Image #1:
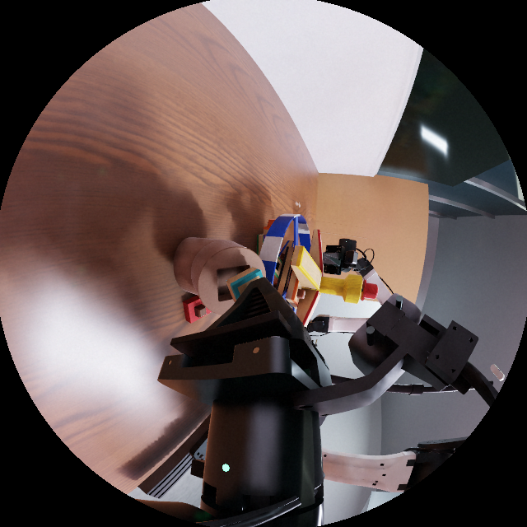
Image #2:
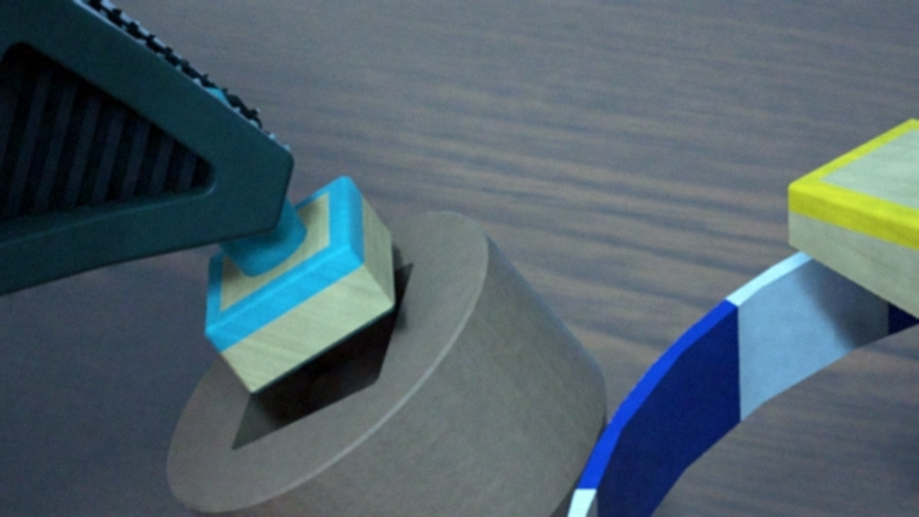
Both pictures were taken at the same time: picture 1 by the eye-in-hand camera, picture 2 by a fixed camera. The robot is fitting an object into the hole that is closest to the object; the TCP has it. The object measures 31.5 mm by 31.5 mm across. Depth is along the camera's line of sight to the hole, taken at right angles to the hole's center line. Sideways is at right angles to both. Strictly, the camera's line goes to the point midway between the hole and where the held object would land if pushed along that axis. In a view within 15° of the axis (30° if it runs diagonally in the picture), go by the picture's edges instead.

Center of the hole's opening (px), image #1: [234, 283]
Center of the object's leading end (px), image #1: [244, 286]
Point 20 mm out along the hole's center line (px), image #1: [242, 291]
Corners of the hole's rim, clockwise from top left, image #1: [216, 269], [250, 264], [249, 295], [218, 302]
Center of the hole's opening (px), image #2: [323, 356]
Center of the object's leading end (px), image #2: [324, 315]
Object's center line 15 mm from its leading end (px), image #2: [277, 254]
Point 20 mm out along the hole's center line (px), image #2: [255, 282]
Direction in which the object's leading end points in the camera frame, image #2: [0.55, 0.75, 0.38]
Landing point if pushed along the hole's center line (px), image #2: [351, 346]
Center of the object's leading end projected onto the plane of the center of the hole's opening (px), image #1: [240, 283]
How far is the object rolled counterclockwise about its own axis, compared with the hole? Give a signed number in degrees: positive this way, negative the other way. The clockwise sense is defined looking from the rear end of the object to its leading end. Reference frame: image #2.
18.4
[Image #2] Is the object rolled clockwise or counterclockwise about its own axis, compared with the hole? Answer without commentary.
Counterclockwise
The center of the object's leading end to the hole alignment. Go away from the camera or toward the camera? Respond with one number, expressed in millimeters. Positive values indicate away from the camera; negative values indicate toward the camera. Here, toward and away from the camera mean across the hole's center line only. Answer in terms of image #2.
5.5
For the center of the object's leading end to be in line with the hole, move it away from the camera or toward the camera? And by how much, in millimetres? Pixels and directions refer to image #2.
Away, 5.5 mm
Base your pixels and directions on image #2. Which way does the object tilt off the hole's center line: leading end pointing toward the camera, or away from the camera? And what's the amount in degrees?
Toward, 2.0°
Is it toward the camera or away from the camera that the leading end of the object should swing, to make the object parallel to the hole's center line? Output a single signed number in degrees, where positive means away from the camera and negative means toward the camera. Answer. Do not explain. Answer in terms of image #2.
2.0
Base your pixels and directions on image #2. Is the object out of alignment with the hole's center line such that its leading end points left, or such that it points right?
Left
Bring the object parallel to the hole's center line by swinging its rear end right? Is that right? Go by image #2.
No
